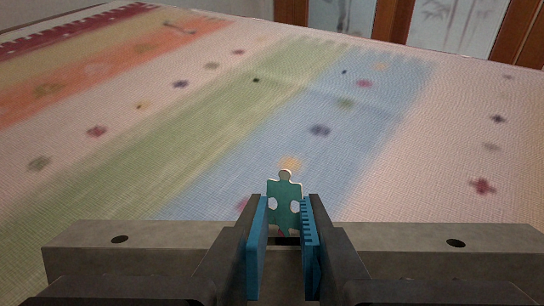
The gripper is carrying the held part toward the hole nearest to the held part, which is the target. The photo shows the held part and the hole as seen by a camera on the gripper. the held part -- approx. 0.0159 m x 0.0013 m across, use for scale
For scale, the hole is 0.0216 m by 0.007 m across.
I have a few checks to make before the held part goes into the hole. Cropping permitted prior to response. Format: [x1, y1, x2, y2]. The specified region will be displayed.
[200, 120, 340, 260]
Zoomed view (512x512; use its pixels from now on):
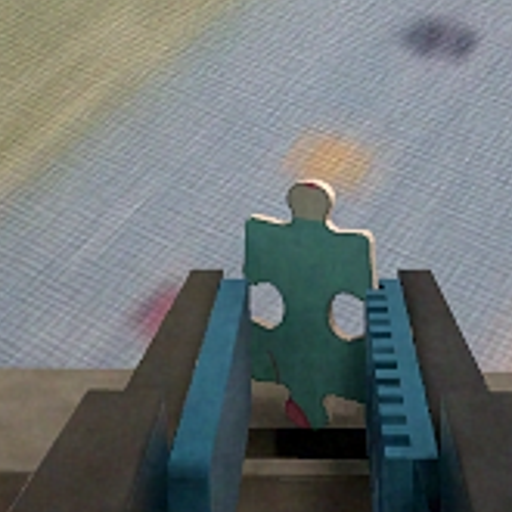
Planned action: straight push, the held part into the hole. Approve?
No. Turn the held part 24 deg counterclockwise, as seen from its rear end. Then slide it straight in.
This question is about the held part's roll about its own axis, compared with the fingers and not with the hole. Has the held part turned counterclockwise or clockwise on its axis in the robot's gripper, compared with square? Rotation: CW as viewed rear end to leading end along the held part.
clockwise
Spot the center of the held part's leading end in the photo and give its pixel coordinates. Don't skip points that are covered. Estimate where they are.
(308, 426)
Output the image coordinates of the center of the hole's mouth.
(305, 443)
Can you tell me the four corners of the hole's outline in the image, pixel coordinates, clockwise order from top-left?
(213, 426), (398, 428), (402, 460), (208, 457)
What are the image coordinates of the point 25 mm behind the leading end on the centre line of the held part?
(308, 218)
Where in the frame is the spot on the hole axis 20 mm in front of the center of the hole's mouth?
(304, 279)
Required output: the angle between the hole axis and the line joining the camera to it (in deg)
60 deg
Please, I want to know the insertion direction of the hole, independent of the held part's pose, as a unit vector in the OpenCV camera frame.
[0.02, 0.97, 0.26]
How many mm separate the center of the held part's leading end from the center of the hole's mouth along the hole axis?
2.1 mm
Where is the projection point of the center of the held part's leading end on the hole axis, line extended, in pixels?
(305, 426)
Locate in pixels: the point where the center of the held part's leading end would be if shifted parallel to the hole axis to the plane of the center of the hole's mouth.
(308, 443)
